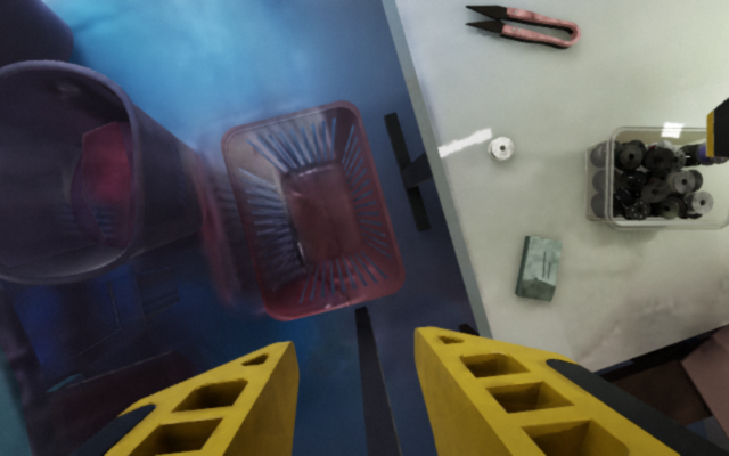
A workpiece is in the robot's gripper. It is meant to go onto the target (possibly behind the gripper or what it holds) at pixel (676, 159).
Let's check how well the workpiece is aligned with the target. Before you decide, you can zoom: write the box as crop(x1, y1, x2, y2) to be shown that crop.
crop(609, 100, 729, 220)
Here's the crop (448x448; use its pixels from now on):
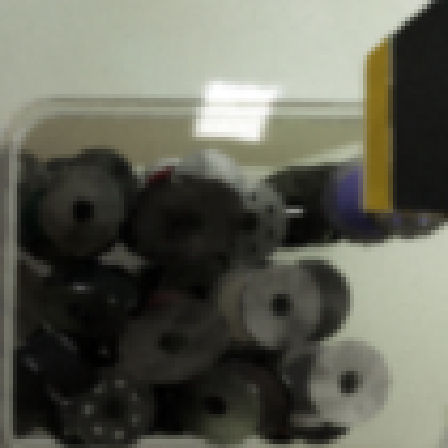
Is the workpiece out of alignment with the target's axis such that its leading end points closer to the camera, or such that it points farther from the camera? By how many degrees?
4 degrees farther
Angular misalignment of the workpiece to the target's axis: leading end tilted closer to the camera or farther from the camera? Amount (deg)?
4 degrees farther
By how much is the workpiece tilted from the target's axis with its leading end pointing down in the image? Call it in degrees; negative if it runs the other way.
1
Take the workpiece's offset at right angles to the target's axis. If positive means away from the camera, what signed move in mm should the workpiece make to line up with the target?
+5 mm
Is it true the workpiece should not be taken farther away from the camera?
No
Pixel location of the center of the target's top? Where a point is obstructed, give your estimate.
[249, 222]
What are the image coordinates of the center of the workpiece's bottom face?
[368, 199]
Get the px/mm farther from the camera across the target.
3.7
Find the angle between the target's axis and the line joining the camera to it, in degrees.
49
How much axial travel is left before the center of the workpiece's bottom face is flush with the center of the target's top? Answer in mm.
30 mm
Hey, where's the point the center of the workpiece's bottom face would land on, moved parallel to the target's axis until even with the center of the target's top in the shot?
[230, 224]
